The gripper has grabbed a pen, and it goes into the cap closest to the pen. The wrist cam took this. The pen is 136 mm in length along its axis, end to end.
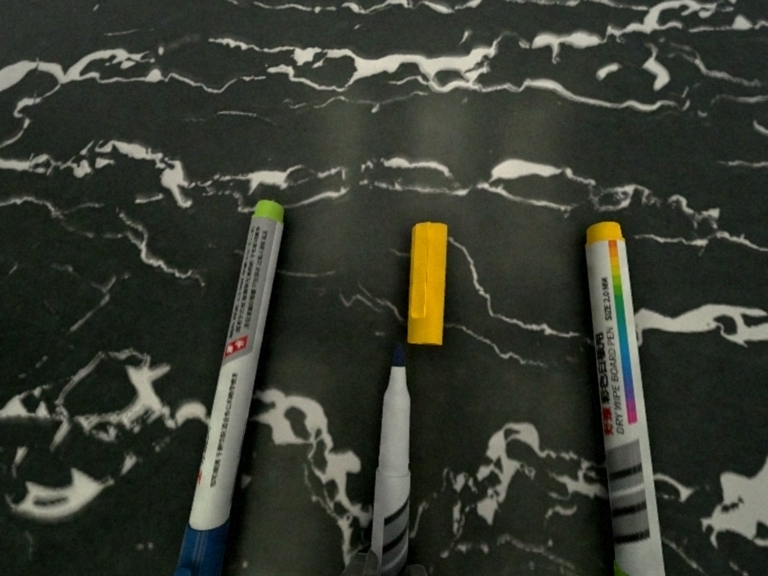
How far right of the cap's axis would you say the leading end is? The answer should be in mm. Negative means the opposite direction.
-7.9
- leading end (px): [399, 342]
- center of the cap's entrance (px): [424, 343]
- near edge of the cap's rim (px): [425, 342]
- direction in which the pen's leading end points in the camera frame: [0.06, -0.97, 0.22]
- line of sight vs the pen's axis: 88 degrees
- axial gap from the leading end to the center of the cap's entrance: 0.4 mm
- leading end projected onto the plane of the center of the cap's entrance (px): [399, 341]
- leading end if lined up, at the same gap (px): [424, 344]
